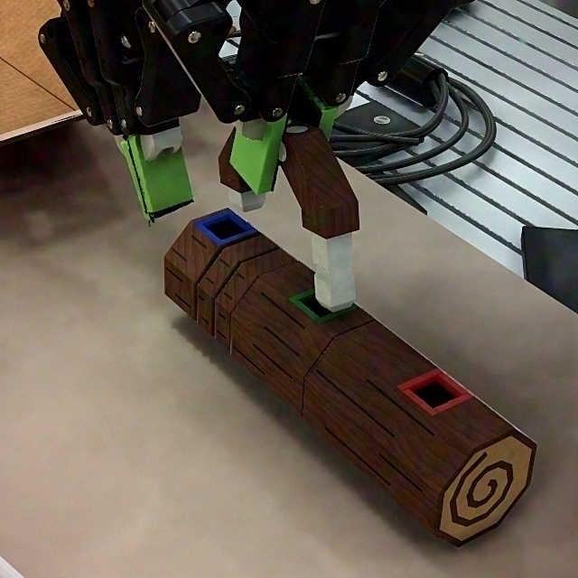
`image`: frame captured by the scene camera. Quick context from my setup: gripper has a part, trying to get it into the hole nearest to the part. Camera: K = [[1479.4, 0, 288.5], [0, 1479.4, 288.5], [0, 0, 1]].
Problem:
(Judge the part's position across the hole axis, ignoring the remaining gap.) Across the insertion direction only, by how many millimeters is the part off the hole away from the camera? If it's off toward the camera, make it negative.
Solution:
-8 mm
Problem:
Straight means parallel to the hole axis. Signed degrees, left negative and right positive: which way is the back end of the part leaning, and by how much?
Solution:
-7°
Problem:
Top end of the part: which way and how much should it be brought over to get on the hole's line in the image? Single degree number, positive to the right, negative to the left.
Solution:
7°
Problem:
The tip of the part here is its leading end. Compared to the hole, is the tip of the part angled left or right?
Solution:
Right.
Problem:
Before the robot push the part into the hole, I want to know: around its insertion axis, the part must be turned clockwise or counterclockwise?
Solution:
Counterclockwise
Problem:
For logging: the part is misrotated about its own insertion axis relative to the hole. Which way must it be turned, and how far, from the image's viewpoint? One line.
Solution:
counterclockwise 6 degrees
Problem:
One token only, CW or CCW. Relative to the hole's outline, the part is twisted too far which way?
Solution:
CW
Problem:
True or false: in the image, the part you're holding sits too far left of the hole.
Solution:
False
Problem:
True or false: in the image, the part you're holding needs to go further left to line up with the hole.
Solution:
True
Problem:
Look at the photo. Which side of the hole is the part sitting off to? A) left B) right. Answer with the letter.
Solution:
B
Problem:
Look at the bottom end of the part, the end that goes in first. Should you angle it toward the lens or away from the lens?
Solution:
away
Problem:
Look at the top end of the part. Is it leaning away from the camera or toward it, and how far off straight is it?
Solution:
Away from the camera, 11 degrees
